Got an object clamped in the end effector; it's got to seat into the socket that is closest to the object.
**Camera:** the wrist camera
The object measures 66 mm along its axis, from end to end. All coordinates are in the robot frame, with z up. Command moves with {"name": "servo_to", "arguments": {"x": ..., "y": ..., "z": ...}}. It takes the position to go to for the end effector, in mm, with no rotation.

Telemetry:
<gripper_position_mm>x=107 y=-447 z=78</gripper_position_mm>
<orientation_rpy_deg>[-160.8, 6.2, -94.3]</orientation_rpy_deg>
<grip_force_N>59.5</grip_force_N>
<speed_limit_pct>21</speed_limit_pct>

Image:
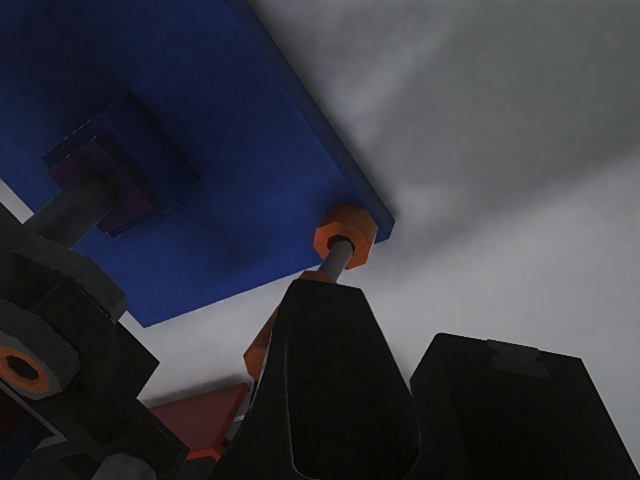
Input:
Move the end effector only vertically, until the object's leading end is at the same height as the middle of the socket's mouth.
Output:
{"name": "servo_to", "arguments": {"x": 107, "y": -447, "z": 75}}
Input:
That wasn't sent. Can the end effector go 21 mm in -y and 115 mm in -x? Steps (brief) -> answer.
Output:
Now at x=107 y=-447 z=78
Move by x=-115 y=-21 z=0
x: 107 - 115 = -8
y: -447 - 21 = -468
z: 78 + 0 = 78
So: {"name": "servo_to", "arguments": {"x": -8, "y": -468, "z": 78}}
